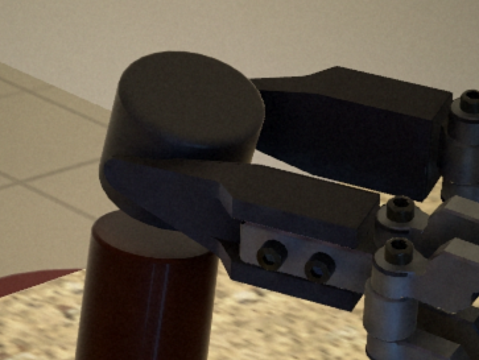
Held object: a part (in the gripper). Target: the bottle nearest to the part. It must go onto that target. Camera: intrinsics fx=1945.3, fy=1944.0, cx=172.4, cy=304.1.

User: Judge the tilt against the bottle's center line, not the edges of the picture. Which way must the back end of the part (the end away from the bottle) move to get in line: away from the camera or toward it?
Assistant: Away from the camera

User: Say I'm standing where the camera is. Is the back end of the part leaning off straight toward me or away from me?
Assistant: Toward

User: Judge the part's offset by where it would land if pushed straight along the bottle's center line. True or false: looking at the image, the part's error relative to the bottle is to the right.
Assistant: True

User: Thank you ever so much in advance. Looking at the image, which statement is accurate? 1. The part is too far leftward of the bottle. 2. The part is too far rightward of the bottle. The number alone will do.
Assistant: 2

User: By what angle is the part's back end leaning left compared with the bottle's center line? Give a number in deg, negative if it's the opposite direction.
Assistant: -6

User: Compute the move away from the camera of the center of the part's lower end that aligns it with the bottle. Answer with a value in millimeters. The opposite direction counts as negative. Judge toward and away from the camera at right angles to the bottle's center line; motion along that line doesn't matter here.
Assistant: -3.8

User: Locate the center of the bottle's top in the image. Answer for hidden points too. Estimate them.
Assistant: [156, 232]

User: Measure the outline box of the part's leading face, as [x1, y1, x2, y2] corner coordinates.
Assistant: [98, 134, 240, 231]

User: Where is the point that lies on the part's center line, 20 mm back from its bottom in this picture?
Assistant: [189, 109]

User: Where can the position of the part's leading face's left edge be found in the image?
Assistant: [98, 167]

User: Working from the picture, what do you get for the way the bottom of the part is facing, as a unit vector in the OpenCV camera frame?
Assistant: [-0.20, 0.70, 0.68]

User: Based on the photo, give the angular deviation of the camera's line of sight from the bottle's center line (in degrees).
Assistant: 66°

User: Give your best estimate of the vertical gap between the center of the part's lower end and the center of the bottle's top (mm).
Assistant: 10.4 mm
